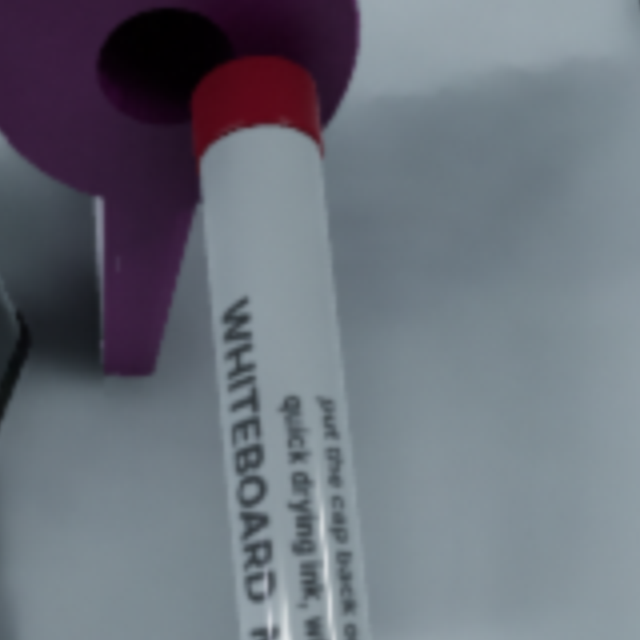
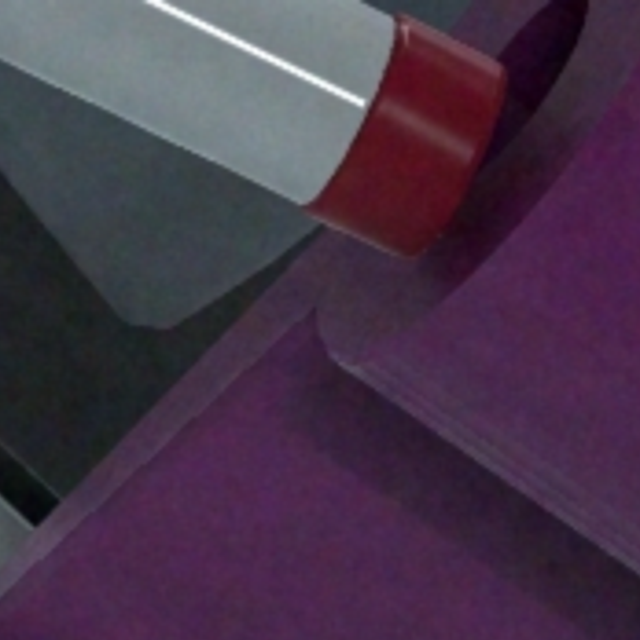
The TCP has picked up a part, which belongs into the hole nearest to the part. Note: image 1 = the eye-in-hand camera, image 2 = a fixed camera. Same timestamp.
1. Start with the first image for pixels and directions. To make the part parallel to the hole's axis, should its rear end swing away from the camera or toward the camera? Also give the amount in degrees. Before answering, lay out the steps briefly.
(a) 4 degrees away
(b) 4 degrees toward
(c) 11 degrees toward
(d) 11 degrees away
Leading end at (253, 97)
50 mm back along its center line: (298, 573)
If it were straight, that would be at (310, 544)
The difference has a component of 36.4 px away from the camera
At about 3.95 px/mm, that's 36.4 / 3.95 = 9.2 mm
Its rear end leans asin(9.2 / 50) = 11° that way, so its leading end points toward the camera
Final answer: c
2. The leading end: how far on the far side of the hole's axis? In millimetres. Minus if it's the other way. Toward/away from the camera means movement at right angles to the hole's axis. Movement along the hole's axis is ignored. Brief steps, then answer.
The first image: leading end at (253, 97), hole at (166, 70)
The second image: leading end at (458, 164), hole at (514, 85)
Let g be the gap along the axis, d the offset away from the first image's camera, and s the offset to the right in the first image
s ≈ 8.5 mm
In the first image it looks 3.1 mm out along the axis: 0.67 g + 0.74 d - 0.04 s = 3.1
In the second image it looks 0.0 mm out along the axis: 0.96 g + 0.1 d - 0.25 s = 0.0
Solving: g = 1.9 mm, d = 2.9 mm
Final answer: 2.9
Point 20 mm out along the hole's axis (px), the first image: (181, 231)
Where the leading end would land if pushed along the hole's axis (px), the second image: (484, 182)
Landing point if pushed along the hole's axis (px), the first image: (251, 83)
